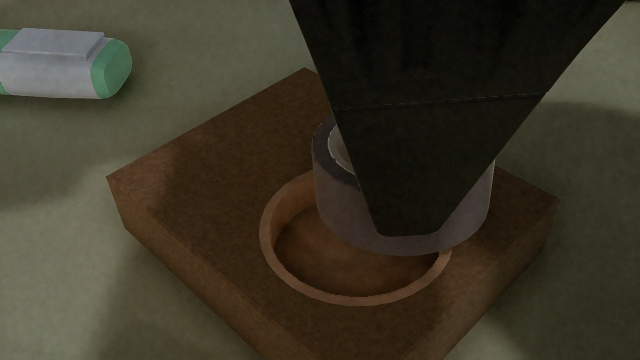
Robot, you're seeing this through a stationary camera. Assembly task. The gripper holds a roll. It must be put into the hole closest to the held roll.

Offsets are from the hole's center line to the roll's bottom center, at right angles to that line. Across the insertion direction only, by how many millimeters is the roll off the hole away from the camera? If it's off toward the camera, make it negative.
+6 mm
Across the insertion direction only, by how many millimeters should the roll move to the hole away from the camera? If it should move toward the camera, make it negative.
-6 mm
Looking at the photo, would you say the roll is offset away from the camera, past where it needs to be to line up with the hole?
Yes
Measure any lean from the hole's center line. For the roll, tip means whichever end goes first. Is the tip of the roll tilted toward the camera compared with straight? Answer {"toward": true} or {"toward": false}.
{"toward": true}
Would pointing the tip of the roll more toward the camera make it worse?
Yes
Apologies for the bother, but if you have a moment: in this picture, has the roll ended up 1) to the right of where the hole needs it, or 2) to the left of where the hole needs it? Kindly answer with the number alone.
1
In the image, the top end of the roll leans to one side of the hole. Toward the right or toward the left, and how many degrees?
Toward the left, 3°
